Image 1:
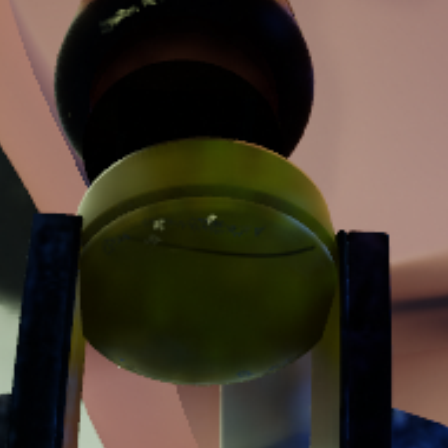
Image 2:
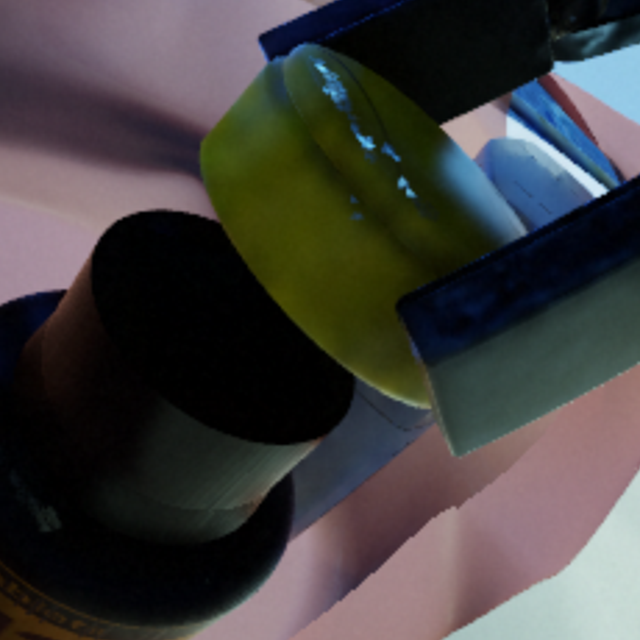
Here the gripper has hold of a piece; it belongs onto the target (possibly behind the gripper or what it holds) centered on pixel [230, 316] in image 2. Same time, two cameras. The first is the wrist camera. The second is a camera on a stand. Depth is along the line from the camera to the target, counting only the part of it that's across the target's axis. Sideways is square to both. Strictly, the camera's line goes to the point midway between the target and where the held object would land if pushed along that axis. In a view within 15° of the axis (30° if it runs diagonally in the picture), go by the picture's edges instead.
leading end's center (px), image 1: [203, 239]
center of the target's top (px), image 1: [182, 154]
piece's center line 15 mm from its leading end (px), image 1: [204, 312]
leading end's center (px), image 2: [339, 259]
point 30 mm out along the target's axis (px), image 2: [403, 93]
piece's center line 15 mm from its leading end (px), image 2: [438, 166]
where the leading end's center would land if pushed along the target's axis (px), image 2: [301, 305]
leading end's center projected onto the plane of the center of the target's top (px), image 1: [202, 214]
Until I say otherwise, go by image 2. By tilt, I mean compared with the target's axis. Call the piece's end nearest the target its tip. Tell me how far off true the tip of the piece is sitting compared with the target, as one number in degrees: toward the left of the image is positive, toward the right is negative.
8°
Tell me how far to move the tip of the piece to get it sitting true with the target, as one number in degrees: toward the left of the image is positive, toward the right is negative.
-8°
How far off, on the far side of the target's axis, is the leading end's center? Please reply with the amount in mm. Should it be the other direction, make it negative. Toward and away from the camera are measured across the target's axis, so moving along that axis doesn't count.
10
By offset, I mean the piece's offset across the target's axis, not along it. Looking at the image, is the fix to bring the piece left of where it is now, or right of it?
The fix is to bring it left.
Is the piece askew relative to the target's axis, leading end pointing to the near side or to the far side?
near side
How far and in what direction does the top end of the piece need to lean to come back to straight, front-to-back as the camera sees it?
9° toward the camera
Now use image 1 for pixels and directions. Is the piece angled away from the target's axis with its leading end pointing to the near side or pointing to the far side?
near side
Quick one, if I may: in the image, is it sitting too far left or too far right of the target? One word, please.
right
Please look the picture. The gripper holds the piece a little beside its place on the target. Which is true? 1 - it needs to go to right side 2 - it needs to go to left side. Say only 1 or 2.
2
